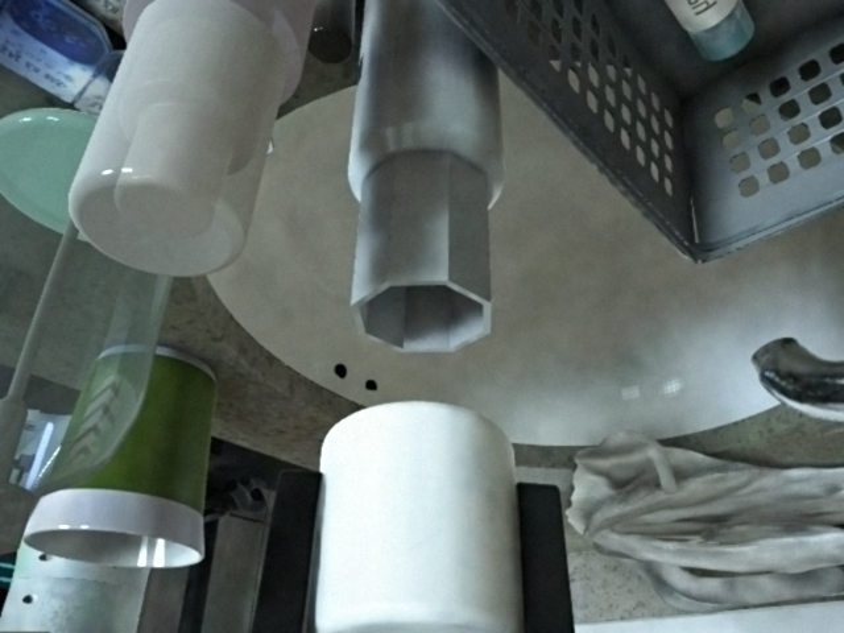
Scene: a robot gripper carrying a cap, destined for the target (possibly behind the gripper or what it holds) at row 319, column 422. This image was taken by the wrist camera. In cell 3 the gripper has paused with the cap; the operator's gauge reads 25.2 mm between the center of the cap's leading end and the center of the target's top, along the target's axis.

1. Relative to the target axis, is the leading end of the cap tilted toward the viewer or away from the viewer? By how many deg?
away, 8 degrees
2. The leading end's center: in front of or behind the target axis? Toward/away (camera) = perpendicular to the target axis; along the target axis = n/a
behind
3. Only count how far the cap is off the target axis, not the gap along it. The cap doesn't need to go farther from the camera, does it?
No, it doesn't.
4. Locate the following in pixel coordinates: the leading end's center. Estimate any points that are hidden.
(417,446)
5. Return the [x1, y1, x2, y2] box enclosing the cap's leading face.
[324, 396, 511, 486]
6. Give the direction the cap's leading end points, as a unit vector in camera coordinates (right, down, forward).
[0.02, -0.78, 0.63]
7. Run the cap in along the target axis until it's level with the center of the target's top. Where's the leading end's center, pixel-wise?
(421,327)
